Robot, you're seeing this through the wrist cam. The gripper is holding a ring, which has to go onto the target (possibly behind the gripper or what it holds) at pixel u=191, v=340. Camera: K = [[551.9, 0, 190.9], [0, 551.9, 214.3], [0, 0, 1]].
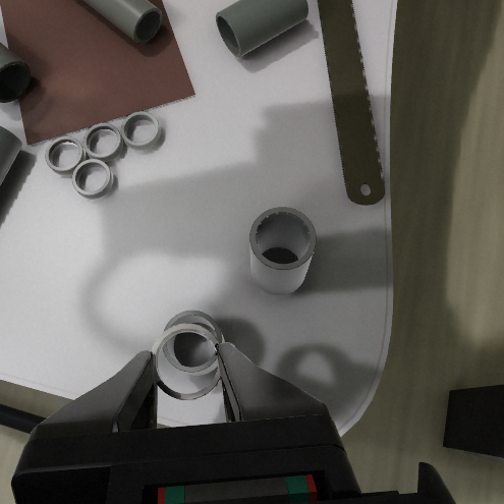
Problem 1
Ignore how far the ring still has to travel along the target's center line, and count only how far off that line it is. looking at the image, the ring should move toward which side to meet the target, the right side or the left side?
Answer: the left side
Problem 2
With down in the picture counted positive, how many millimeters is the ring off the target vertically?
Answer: 11.8 mm
